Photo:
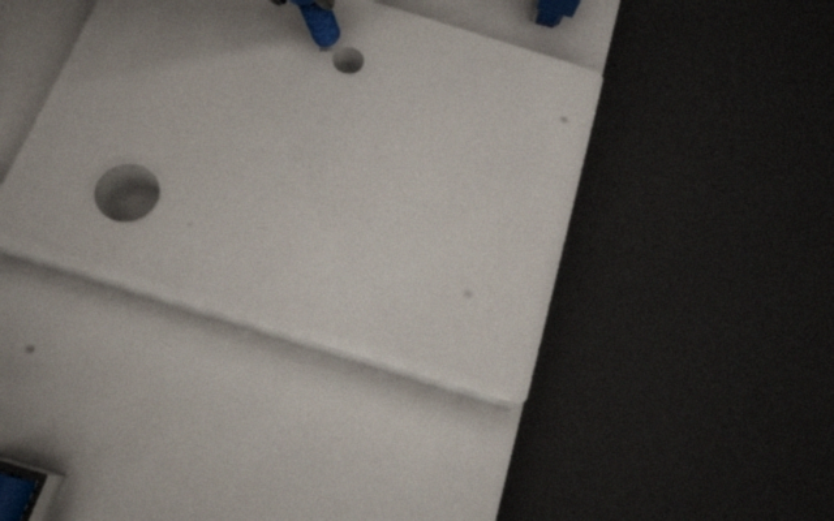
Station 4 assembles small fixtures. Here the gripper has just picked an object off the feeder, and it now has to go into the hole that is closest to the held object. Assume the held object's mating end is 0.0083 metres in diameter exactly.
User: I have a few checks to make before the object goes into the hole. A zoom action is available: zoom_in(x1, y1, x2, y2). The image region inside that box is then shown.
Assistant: zoom_in(270, 0, 410, 140)
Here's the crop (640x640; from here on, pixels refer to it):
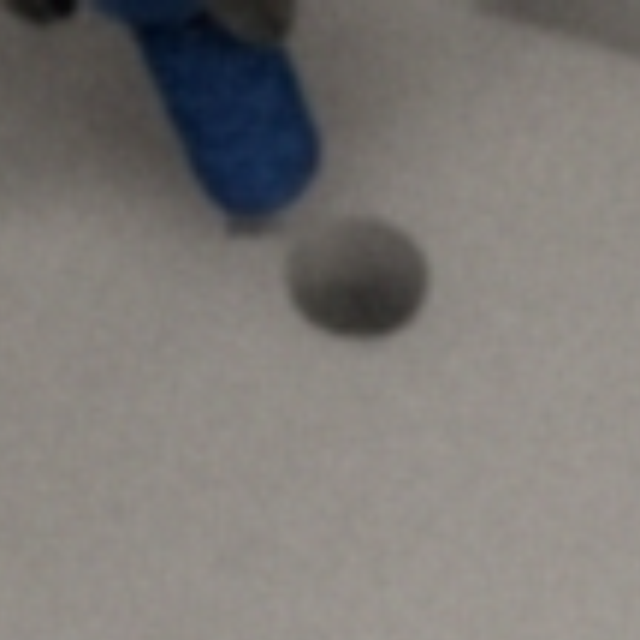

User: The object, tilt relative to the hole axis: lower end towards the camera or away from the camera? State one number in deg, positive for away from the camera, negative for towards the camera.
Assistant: -4.6

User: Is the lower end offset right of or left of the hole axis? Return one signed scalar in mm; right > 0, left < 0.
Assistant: -6.2

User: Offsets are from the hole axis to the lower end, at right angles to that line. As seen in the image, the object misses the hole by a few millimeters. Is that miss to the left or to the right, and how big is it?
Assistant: To the left, 6.2 mm

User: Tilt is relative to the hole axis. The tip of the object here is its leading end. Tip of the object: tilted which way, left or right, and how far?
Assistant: 14.6° to the right

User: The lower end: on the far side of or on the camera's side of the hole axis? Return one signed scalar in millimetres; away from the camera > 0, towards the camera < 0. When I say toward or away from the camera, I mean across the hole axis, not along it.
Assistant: +5.9

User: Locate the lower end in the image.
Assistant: (260, 163)

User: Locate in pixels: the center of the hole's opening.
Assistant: (357, 276)

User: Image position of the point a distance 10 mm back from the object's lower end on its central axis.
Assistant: (216, 57)

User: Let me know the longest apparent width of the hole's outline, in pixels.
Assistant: 139

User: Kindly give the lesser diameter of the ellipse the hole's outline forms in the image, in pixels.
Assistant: 120

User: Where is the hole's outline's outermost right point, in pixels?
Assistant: (427, 277)

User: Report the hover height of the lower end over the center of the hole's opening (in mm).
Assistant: 3.5
